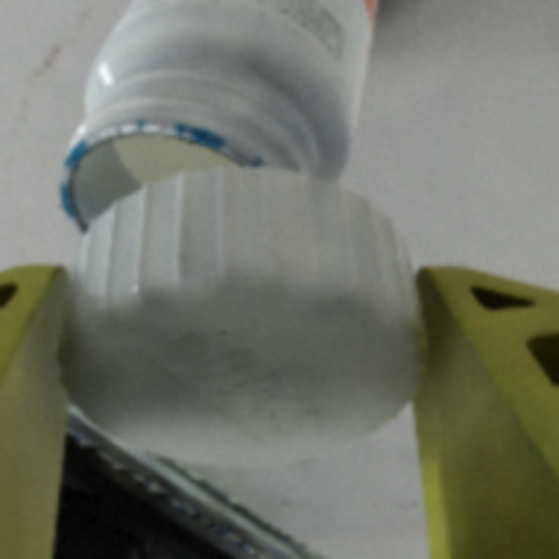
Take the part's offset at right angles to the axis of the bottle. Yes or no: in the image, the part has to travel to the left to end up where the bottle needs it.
Yes
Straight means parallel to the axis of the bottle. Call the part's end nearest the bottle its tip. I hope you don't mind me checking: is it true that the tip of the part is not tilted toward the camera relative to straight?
Yes
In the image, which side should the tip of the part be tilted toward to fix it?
Right
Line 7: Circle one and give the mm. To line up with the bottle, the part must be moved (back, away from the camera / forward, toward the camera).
Back, away from the camera, 7 mm
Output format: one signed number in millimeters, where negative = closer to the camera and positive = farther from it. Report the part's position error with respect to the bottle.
-7
